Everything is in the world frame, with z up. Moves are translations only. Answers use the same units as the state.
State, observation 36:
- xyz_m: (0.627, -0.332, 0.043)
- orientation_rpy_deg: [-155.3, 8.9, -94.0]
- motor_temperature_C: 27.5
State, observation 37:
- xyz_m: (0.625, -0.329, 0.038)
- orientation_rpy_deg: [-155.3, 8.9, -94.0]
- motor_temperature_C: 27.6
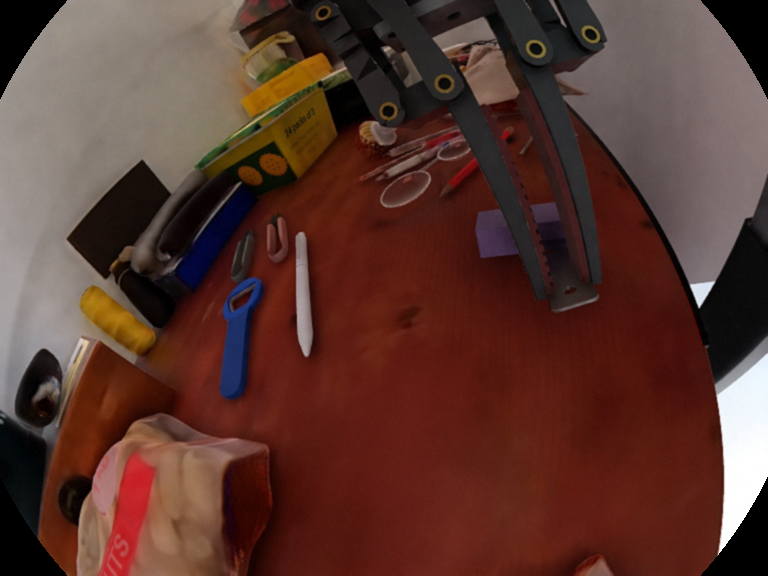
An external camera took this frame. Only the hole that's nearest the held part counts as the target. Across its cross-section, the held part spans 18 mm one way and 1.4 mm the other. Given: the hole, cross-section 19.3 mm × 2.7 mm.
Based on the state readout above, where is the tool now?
(0.625, -0.329, 0.038)
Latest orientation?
[-155.3, 8.9, -94.0]
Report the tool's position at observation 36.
(0.627, -0.332, 0.043)
